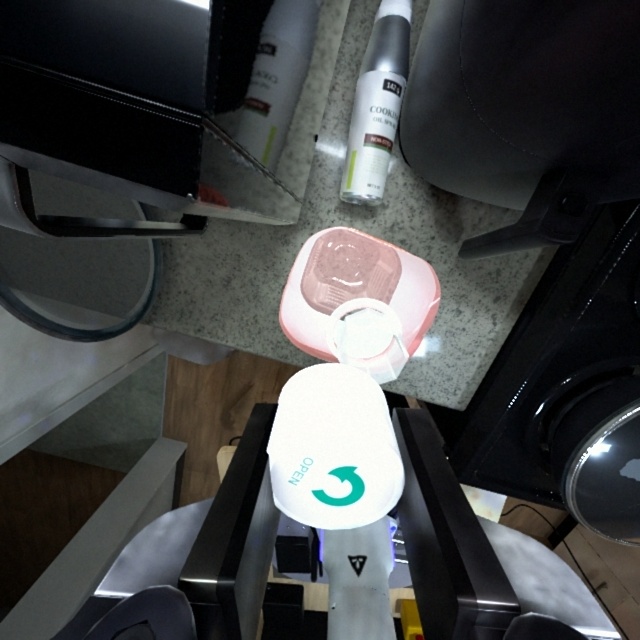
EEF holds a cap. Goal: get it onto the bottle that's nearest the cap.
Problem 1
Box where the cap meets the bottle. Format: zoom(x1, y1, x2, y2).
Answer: zoom(200, 240, 460, 500)
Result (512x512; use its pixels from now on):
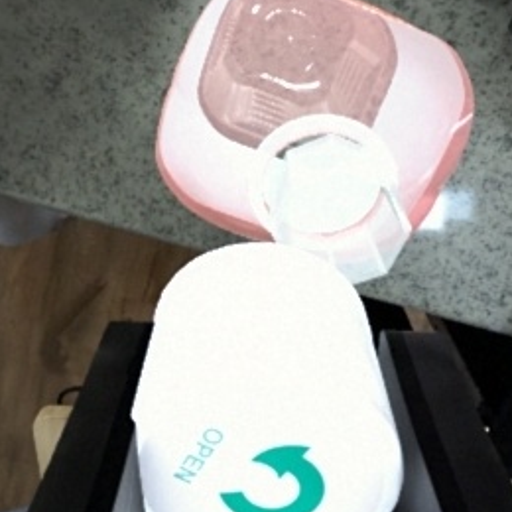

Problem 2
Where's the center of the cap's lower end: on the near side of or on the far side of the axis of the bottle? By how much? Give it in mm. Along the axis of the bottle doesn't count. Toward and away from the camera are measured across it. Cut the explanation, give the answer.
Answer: 4.7 mm to the far side

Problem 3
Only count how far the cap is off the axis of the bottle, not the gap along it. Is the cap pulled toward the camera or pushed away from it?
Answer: pushed

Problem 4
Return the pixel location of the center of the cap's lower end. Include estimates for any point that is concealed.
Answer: [259, 333]

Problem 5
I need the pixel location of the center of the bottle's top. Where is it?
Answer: [340, 229]

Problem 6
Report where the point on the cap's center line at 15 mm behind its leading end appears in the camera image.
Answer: [258, 417]

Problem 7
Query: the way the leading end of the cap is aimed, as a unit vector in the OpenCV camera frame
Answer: [0.06, -0.33, 0.94]

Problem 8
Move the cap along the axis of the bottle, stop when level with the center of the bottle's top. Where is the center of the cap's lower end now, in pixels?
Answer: [261, 260]

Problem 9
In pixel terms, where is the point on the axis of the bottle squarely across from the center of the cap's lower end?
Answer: [360, 297]

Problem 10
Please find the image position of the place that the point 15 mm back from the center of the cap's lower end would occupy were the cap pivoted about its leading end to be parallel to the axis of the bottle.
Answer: [257, 416]
